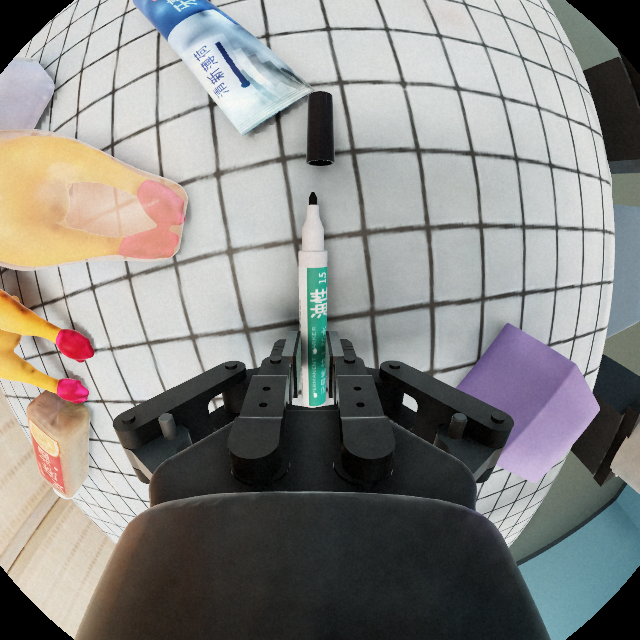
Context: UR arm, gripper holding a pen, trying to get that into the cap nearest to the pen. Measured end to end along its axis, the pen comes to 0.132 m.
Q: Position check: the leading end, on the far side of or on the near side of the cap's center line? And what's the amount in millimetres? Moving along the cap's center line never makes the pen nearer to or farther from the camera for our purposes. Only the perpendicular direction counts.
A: Can't tell exactly from this view: somewhere between 2.0 mm to the near side and 7.0 mm to the far side. I'd look again from closer, or from another side.
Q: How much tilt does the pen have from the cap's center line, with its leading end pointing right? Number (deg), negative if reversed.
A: 0
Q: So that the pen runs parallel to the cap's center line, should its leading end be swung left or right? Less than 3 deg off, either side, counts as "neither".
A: neither
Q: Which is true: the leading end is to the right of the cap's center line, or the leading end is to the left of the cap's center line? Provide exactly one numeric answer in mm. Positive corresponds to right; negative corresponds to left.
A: -4.0
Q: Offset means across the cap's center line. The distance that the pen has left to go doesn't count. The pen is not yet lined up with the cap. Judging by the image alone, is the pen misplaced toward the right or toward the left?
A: Toward the left
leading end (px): (313, 192)
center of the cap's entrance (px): (320, 163)
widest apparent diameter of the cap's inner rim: 23 px
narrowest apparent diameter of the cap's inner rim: 5 px
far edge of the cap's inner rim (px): (320, 165)
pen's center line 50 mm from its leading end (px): (313, 285)
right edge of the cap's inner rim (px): (332, 163)
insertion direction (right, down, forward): [0.00, -0.95, -0.31]
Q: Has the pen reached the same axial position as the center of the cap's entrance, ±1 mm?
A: no
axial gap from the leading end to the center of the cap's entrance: 16.1 mm
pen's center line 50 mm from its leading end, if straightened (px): (313, 285)
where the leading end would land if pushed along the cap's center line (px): (312, 163)
